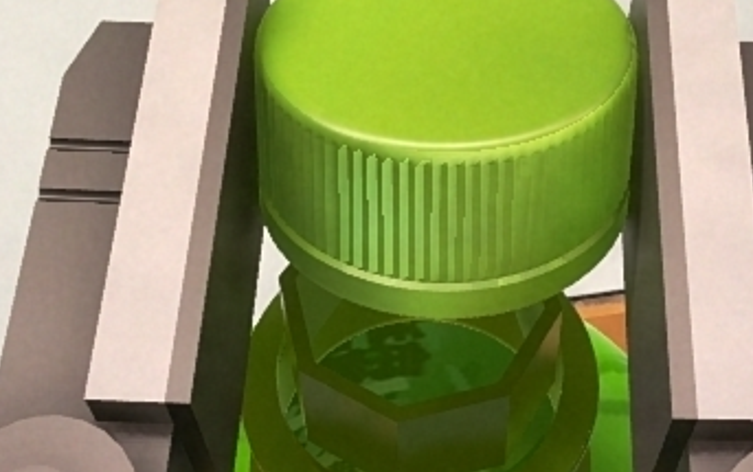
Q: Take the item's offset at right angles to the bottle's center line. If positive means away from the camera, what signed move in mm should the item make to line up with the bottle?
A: -2.3 mm
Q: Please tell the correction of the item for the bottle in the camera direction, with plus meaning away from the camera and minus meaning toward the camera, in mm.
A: -2.3 mm
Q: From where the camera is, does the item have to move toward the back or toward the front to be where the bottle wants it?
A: front
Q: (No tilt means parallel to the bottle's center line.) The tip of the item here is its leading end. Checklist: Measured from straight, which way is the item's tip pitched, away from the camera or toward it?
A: The tip is pitched 12° toward the camera.
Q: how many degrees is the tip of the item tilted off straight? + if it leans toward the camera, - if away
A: +12°
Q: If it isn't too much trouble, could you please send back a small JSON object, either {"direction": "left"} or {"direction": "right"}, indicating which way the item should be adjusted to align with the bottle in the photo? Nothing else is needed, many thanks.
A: {"direction": "left"}
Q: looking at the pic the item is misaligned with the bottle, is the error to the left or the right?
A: to the right
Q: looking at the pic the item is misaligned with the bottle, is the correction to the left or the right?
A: to the left
